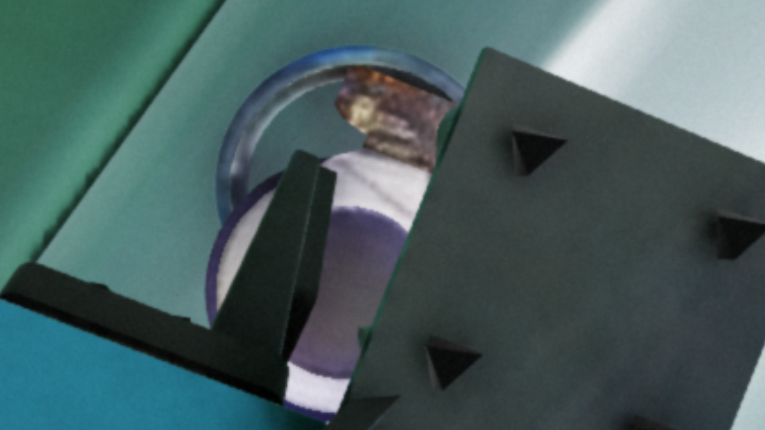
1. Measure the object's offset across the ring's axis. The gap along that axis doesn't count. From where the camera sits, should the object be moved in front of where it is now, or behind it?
in front

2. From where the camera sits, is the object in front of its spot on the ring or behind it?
behind

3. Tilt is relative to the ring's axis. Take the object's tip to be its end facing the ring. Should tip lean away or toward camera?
toward

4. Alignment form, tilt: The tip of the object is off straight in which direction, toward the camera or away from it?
The tip is off straight by 7° away from the camera.

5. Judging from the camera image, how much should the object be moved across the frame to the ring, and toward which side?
0.9 mm toward the right
